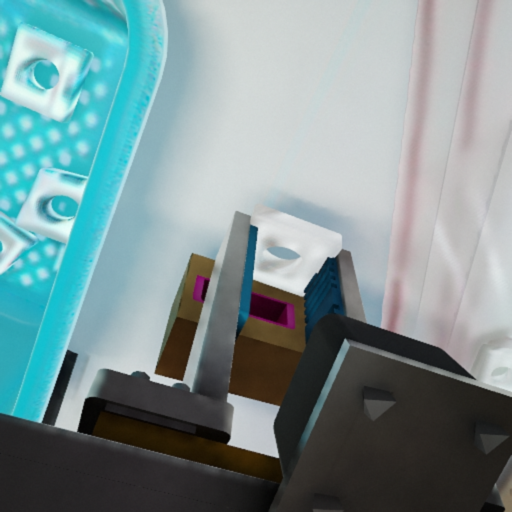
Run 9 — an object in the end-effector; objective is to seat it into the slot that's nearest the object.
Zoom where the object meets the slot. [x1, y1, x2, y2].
[150, 210, 330, 390]
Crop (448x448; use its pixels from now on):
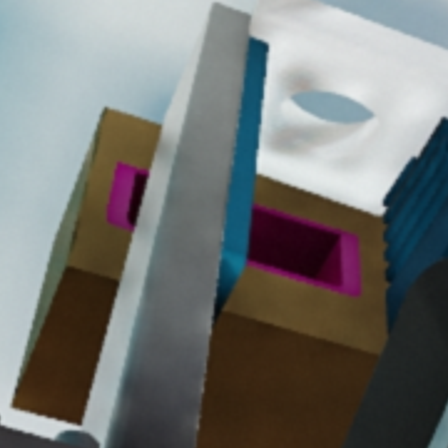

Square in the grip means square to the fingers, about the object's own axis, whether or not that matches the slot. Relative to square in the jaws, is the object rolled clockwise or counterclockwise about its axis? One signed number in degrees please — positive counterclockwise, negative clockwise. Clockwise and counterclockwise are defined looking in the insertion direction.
-2

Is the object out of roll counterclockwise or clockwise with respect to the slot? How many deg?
Clockwise, 3°

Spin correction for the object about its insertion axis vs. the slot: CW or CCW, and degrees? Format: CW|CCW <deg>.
CCW 3

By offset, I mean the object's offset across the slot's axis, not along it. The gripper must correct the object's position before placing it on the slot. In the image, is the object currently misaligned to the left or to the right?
To the right

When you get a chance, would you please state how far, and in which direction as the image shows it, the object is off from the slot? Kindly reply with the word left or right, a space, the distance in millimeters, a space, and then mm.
right 4.0 mm

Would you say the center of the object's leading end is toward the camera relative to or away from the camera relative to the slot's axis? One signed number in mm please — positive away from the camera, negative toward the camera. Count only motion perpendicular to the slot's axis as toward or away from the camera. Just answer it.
-2.6

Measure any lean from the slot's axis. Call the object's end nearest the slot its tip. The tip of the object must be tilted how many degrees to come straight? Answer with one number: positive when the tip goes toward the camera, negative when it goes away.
+6°

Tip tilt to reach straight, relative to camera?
6° toward the camera.

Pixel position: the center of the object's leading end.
[296, 172]

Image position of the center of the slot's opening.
[238, 229]

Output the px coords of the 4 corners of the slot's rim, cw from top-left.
[135, 171], [340, 234], [342, 288], [125, 223]

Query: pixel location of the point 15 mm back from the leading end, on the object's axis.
[333, 107]

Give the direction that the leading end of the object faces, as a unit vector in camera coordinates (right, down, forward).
[-0.34, 0.67, 0.66]

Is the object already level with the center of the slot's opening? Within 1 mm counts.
No

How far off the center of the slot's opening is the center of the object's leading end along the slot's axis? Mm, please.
18.0 mm

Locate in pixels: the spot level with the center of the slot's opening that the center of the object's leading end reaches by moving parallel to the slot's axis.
[254, 249]
